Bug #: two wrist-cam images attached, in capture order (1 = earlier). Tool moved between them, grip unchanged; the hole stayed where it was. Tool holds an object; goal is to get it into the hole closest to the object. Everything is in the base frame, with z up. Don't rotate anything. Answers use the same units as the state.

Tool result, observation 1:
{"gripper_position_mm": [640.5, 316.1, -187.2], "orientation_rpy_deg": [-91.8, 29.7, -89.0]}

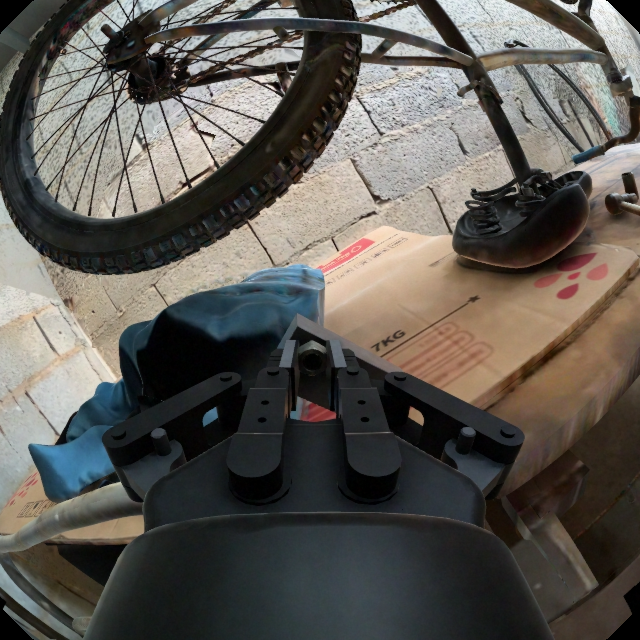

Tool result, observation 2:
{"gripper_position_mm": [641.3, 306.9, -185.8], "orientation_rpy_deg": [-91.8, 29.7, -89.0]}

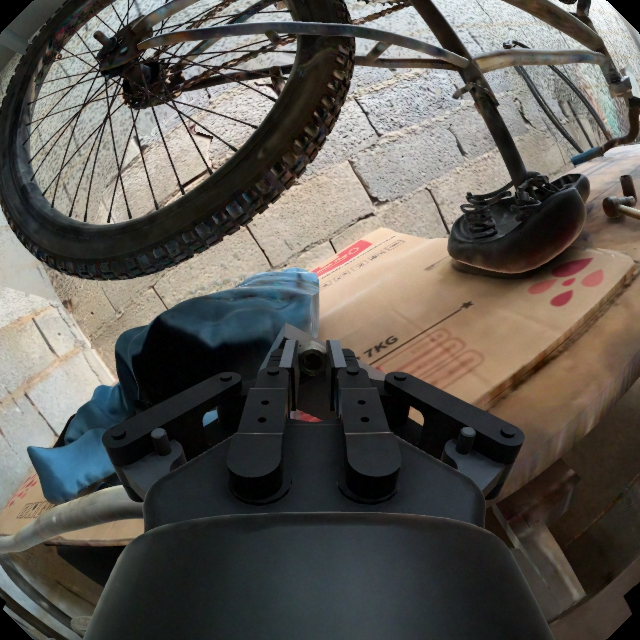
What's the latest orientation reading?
[-91.8, 29.7, -89.0]

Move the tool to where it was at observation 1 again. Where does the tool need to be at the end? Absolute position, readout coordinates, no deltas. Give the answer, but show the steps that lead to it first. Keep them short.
Now at [641.3, 306.9, -185.8]
Move by [-0.8, 9.2, -1.4]
x: 641.3 - 0.8 = 640.5
y: 306.9 + 9.2 = 316.1
z: -185.8 - 1.4 = -187.2
Final answer: [640.5, 316.1, -187.2]
